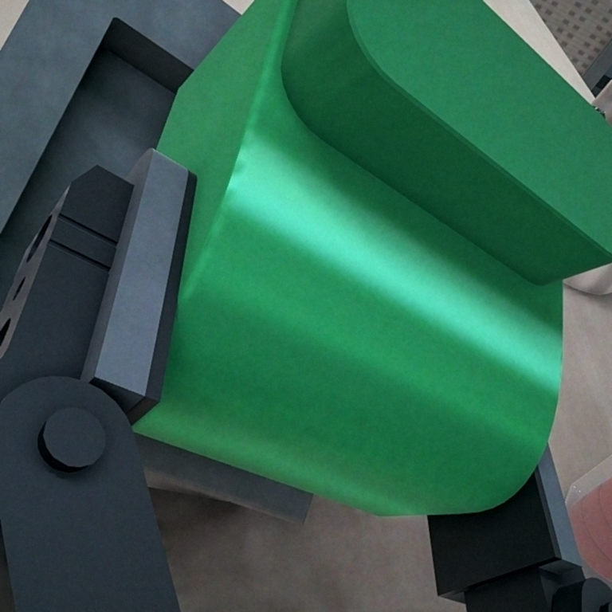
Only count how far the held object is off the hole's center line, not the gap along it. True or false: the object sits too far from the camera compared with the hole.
True
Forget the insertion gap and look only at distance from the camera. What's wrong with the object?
Too far from the camera.
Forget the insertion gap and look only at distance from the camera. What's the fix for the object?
Move it toward the camera.
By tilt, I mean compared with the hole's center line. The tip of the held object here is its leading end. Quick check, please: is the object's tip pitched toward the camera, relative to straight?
Yes
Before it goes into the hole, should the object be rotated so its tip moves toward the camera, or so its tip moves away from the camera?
It should be rotated so its tip moves away from the camera.
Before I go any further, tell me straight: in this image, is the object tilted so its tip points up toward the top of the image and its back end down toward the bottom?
No
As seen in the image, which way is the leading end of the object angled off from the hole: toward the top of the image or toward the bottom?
bottom
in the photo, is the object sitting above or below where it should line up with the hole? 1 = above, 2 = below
2
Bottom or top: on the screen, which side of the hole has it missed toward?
bottom
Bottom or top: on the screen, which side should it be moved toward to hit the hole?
top
